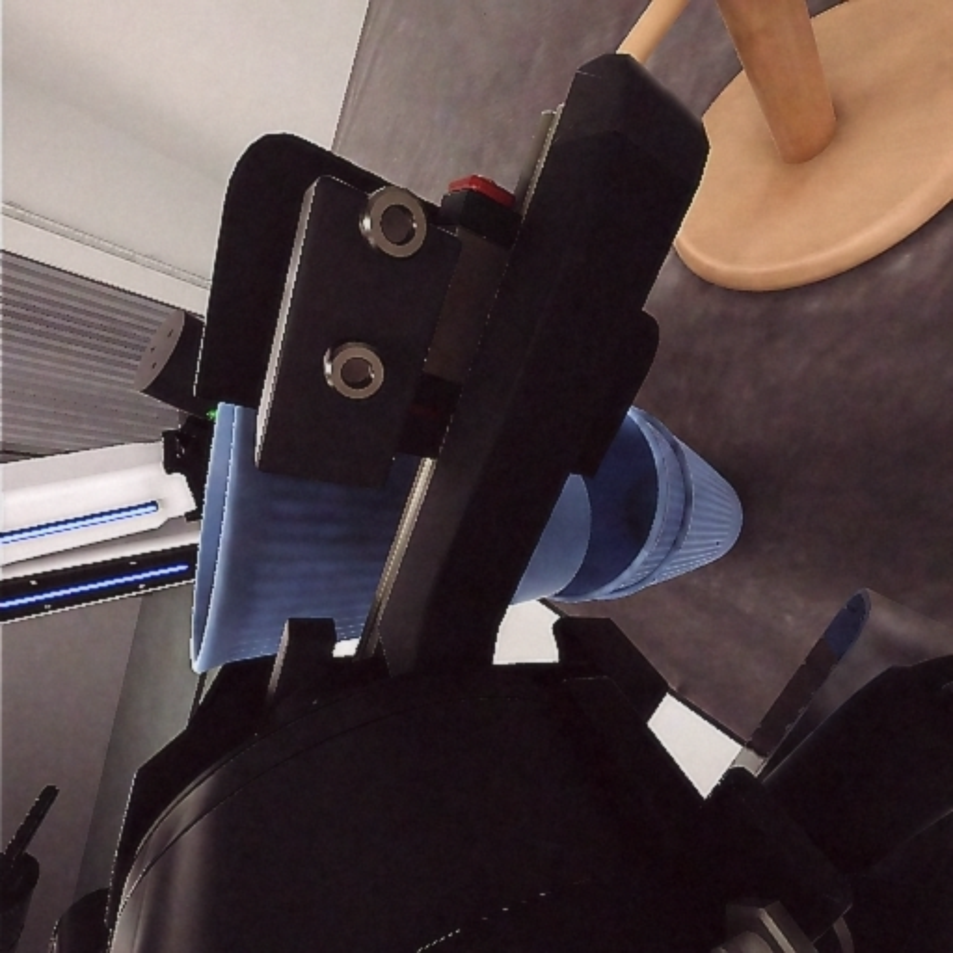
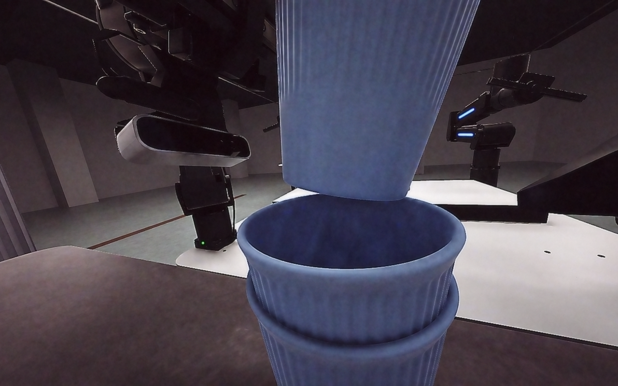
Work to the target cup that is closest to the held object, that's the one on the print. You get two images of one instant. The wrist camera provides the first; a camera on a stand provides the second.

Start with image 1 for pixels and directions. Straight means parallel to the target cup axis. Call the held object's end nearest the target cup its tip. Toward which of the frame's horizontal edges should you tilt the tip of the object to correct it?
Toward the bottom edge
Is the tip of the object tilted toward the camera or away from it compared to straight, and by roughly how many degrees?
Toward the camera, 11°
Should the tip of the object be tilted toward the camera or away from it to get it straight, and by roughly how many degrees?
Away from the camera, 11°
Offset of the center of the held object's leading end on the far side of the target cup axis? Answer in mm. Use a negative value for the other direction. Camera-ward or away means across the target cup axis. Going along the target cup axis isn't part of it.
+2.4
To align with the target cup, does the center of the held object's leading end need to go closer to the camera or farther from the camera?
closer
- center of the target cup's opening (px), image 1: [560, 492]
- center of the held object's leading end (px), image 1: [537, 521]
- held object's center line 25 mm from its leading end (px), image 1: [482, 517]
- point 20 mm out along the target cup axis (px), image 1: [527, 486]
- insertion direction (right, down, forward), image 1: [0.71, 0.13, 0.69]
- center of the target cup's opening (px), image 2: [339, 212]
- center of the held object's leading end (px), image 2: [341, 186]
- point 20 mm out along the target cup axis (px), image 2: [337, 165]
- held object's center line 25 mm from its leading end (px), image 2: [349, 132]
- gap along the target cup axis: 8.9 mm
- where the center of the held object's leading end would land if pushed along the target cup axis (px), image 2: [342, 204]
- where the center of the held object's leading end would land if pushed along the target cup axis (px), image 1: [551, 522]
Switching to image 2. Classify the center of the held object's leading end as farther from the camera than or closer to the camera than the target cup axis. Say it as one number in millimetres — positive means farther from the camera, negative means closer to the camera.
+12.5
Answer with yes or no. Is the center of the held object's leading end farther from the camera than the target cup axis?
yes
